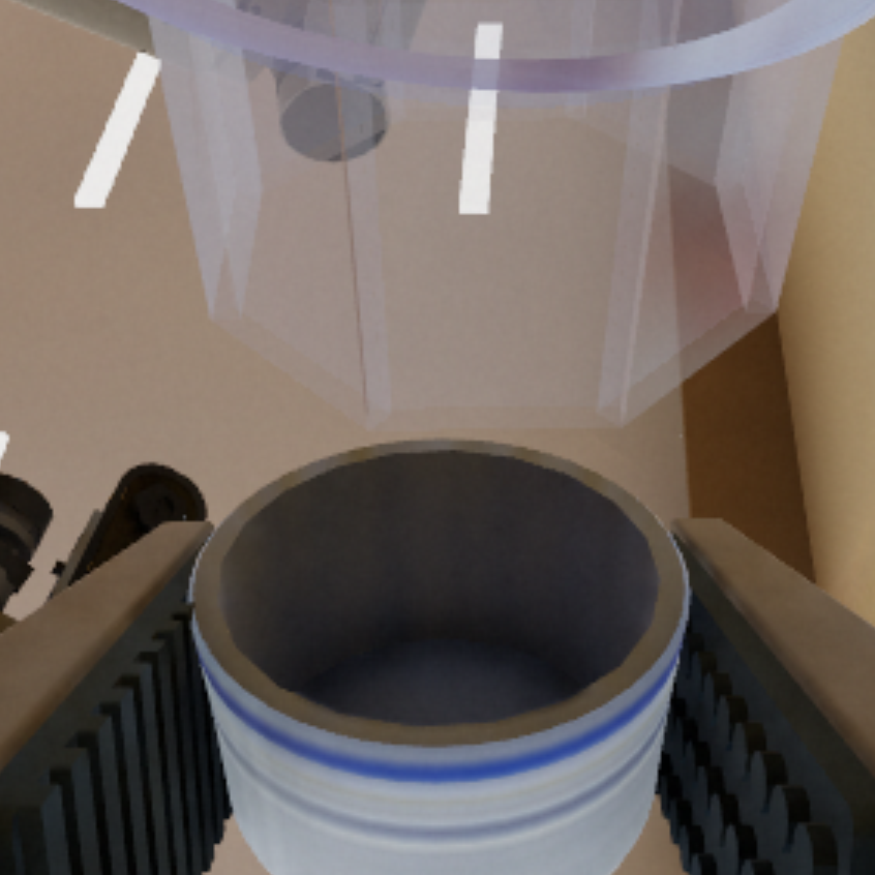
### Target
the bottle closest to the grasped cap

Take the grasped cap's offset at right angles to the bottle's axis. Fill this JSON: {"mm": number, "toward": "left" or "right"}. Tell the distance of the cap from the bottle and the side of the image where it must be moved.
{"mm": 3.2, "toward": "right"}
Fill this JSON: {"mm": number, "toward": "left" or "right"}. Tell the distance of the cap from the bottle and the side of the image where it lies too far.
{"mm": 3.2, "toward": "left"}
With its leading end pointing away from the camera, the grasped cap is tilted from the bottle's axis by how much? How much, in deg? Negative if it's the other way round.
11
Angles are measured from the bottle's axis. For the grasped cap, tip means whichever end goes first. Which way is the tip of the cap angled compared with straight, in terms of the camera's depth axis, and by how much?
Away from the camera, 11°
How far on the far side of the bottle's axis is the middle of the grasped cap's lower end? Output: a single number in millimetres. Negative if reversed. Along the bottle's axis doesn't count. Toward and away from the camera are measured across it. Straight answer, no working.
1.9
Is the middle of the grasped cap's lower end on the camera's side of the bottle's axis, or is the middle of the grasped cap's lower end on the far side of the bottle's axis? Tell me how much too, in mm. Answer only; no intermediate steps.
Far side, 1.9 mm
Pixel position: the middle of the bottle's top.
(492, 247)
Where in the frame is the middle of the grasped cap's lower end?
(437, 570)
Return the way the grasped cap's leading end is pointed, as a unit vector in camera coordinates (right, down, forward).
[-0.02, -0.73, -0.68]
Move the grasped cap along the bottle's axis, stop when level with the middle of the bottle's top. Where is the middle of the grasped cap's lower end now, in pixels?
(427, 226)
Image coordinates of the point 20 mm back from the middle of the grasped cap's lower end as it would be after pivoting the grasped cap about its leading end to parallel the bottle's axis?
(442, 733)
